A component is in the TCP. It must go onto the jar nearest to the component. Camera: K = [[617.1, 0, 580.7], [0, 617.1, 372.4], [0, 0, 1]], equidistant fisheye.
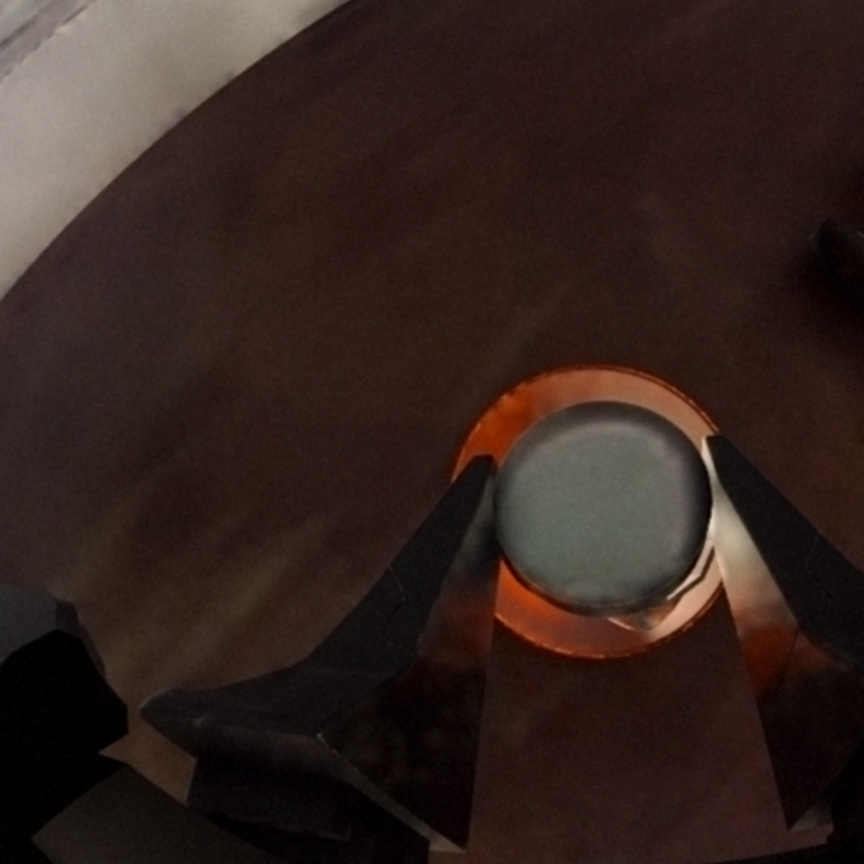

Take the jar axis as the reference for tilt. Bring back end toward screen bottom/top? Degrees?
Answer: Toward screen bottom, 17°
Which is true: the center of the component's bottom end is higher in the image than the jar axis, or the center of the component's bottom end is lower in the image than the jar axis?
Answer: Higher
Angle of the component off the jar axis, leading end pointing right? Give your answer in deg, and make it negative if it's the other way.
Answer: 10
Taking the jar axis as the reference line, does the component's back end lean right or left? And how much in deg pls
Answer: Left, 10°
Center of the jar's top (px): [642, 528]
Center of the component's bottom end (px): [604, 517]
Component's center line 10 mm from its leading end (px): [602, 499]
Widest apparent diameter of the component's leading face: 206 px
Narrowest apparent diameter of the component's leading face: 189 px
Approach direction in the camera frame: [-0.10, 0.31, 0.95]
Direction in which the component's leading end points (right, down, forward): [0.08, 0.57, 0.82]
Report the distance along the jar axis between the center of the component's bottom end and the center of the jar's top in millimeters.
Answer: Unclear when looking along the axis: roughly 4 to 19 mm. A side view would help.
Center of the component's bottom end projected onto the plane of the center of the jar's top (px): [599, 520]
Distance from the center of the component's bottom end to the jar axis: 9.6 mm
